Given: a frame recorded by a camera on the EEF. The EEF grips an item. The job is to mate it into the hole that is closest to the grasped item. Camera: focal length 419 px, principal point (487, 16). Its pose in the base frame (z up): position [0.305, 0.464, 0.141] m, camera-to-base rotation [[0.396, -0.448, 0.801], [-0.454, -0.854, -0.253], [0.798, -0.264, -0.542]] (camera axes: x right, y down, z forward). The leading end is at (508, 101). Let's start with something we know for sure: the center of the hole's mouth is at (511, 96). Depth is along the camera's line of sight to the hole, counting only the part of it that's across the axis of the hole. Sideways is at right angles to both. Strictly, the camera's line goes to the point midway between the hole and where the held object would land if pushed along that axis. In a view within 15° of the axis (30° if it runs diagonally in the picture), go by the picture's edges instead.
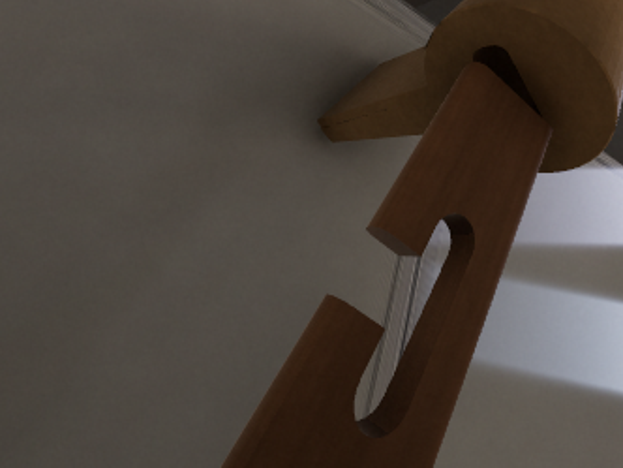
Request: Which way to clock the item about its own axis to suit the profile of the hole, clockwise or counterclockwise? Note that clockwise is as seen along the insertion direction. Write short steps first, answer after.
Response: Across its leading end, its midline runs from (468, 63) to (545, 136)
Matched to the hole, that would run from (478, 60) to (535, 137)
So it's rolled about 14° counterclockwise
So: clockwise
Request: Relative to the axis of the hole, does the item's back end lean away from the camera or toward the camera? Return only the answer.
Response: away
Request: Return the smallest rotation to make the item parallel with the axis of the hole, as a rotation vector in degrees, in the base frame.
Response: [0, 6, -10]
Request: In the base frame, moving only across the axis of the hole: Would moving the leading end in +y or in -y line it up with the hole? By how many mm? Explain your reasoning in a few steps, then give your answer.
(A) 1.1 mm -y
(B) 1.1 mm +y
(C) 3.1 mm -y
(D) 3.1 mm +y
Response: Move right ≈ 0.0 mm, along [0.00, -0.78, 0.63]
Move away from the camera ≈ 1.7 mm, along [0.00, -0.63, -0.78]
y: 0.0 × -0.78 + 1.7 × -0.63 = -1.1 mm
So: A
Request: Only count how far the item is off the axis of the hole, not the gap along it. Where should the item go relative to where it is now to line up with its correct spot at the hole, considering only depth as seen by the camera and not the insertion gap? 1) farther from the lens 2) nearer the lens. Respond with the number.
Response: 1
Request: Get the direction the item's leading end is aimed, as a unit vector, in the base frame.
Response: [0.98, 0.18, 0.11]
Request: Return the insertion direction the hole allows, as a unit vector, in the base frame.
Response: [1.00, 0.00, 0.00]
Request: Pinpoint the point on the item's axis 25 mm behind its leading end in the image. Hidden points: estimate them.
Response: (465, 192)
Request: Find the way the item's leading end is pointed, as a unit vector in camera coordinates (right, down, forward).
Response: [0.39, -0.62, 0.68]
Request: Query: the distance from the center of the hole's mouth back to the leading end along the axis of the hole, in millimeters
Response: 3.8
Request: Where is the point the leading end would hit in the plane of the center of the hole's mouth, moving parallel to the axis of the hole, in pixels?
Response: (513, 91)
